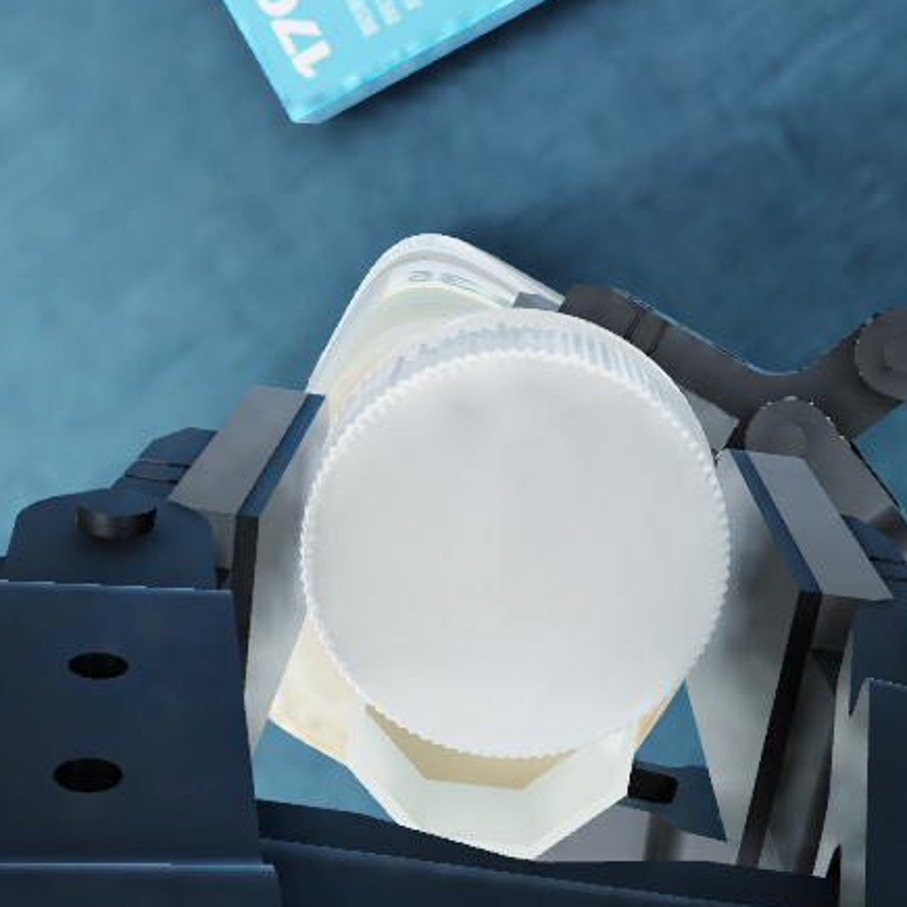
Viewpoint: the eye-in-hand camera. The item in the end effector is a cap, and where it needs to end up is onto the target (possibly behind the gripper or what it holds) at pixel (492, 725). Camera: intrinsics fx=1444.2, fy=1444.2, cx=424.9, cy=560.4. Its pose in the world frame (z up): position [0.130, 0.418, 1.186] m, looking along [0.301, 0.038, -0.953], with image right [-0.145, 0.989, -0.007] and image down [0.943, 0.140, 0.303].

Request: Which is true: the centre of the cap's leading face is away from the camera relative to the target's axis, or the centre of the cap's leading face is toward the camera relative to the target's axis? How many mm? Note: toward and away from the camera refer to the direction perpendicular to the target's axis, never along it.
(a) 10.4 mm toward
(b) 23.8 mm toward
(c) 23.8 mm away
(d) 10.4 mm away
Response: b
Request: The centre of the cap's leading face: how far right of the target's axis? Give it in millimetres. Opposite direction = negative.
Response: +4.8
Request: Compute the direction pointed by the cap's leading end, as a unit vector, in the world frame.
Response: [-0.01, 0.06, -1.00]
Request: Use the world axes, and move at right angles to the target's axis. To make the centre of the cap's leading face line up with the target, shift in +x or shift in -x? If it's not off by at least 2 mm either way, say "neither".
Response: +x
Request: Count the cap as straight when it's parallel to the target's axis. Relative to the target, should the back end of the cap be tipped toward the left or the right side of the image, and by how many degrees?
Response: Toward the right side, 3.2 degrees
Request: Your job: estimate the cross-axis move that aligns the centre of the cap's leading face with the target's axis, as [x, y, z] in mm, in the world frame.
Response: [24.2, 2.1, 0.0]
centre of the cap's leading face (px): [513, 507]
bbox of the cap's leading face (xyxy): [316, 307, 714, 691]
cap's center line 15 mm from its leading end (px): [512, 555]
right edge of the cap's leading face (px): [714, 484]
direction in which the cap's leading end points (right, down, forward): [0.06, -0.30, 0.95]
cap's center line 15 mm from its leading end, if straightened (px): [523, 555]
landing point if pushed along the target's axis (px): [511, 493]
